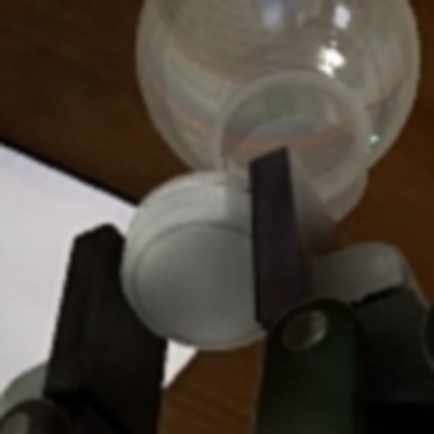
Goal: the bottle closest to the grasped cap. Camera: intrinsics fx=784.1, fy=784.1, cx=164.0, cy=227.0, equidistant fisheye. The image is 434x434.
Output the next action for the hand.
Swing the grasped cap's tail end 3 degrees right and 6 degrees farther from the camera, pivoting on its leading end. Shift the grasped cap 1.51 cm right and 0.73 cm closer to the camera. Then slide it straight on.
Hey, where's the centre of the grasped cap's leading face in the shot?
(212, 246)
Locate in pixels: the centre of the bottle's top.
(296, 177)
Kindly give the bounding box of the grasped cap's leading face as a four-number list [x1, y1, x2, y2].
[128, 170, 297, 313]
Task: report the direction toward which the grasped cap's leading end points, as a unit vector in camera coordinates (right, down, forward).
[0.12, -0.53, 0.84]
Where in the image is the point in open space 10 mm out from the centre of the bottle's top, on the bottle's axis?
(302, 213)
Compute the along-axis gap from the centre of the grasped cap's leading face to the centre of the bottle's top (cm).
0.80
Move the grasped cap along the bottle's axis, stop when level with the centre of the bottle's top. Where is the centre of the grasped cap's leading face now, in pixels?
(212, 217)
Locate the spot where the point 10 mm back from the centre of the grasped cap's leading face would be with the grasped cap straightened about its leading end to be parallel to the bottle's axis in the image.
(212, 286)
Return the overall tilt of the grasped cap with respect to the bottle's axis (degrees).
7
